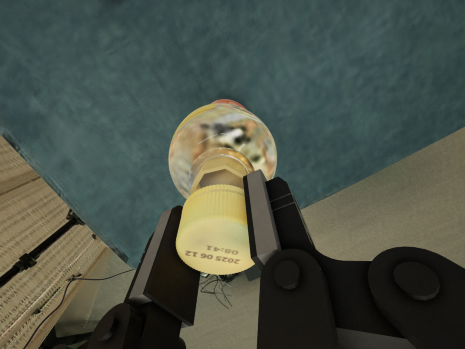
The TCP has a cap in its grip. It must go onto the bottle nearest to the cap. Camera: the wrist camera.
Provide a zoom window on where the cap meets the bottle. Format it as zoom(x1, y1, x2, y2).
zoom(140, 130, 280, 270)
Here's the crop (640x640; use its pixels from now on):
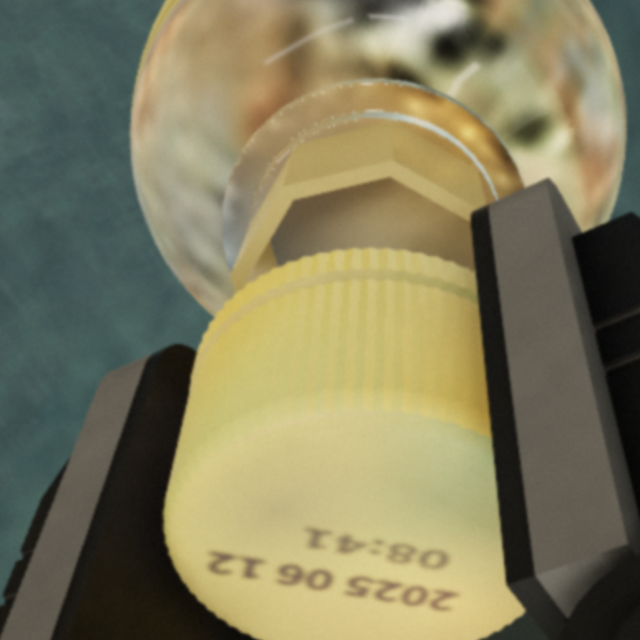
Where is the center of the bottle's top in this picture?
(372,294)
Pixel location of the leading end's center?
(374,388)
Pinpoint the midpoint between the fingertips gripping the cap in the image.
(373,398)
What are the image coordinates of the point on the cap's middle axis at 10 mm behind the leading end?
(370,480)
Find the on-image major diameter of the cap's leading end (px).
356
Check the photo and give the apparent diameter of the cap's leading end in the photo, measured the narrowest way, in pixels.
258
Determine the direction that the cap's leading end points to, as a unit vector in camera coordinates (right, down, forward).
[-0.01, -0.56, 0.83]
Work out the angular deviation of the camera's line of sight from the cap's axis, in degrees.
45
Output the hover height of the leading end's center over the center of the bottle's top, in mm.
5.8
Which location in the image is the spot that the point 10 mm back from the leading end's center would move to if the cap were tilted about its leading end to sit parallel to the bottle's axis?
(370,455)
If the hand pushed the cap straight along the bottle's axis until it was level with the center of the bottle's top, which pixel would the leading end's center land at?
(375,355)
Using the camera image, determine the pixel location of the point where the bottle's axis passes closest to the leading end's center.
(370,324)
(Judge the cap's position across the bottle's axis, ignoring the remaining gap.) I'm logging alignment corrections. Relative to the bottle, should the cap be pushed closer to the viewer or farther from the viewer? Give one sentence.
It should be pushed closer to the viewer.
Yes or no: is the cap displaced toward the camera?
No
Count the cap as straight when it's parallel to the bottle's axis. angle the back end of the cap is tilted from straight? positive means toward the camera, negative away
-14°
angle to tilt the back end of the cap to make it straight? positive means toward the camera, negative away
+14°
